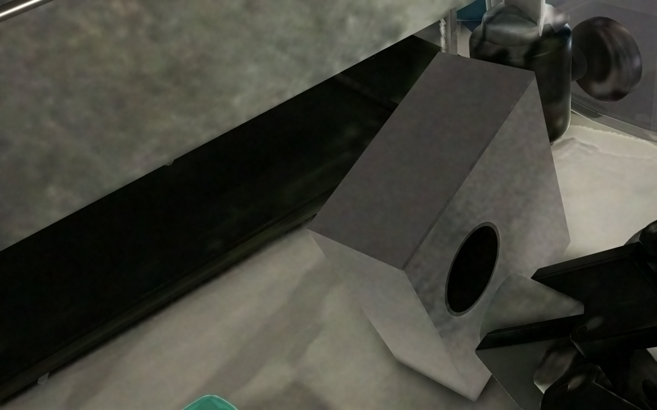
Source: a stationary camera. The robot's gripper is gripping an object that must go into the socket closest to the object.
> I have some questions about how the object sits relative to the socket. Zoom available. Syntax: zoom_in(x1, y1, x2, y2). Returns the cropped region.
zoom_in(350, 160, 600, 410)
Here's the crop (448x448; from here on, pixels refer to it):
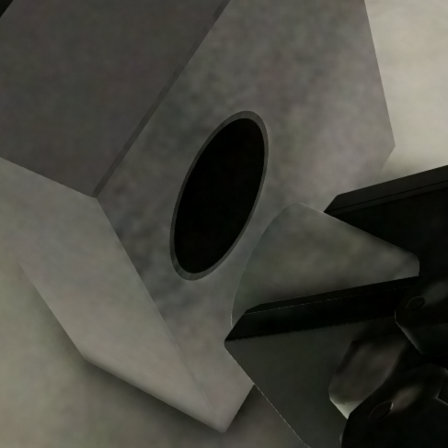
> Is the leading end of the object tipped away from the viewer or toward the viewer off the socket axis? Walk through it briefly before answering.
Leading end at [269, 269]
10 mm back along its center line: [329, 298]
If it were straight, that would be at [329, 295]
The difference has a component of 1.5 px away from the viewer
At about 2.29 px/mm, that's 1.5 / 2.29 = 0.7 mm
Its rear end leans asin(0.7 / 10) = 4° that way, so its leading end points toward the viewer
So: toward
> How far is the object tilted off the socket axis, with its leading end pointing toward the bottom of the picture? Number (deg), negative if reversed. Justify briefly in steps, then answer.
Leading end at [269, 269]
10 mm back along its center line: [329, 298]
If it were straight, that would be at [329, 295]
The difference has a component of 2.7 px toward the bottom of the picture
At about 6.71 px/mm, that's 2.7 / 6.71 = 0.4 mm
Its rear end leans asin(0.4 / 10) = 2° that way, so its leading end points toward the top of the picture
So: -2
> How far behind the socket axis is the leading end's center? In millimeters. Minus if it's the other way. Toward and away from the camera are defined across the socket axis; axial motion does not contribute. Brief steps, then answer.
Leading end at [269, 269], socket at [221, 196]
Gap along the axis ≈ 5.2 mm
Pushed straight in, it lands at [240, 256]
Its miss has a component of 40.9 px away from the viewer
Scale that way ≈ 2.73 px/mm
Offset = 40.9 / 2.73 = 15.0 mm
So: 15.0
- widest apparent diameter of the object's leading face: 148 px
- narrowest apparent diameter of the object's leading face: 46 px
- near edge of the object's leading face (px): [246, 261]
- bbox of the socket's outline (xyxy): [174, 118, 264, 273]
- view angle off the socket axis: 65°
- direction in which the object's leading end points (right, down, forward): [-0.76, -0.35, 0.54]
